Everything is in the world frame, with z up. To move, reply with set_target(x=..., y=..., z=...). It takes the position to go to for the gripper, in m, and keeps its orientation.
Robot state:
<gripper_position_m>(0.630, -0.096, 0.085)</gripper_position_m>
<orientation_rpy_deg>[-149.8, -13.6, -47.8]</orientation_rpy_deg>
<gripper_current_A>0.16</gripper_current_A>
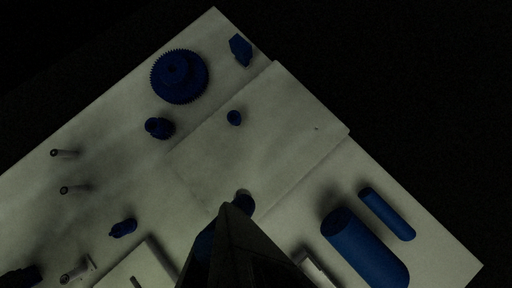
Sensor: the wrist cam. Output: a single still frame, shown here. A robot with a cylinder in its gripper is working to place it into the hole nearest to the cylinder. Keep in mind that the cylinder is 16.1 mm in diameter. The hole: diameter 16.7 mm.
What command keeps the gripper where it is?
set_target(x=0.630, y=-0.096, z=0.085)
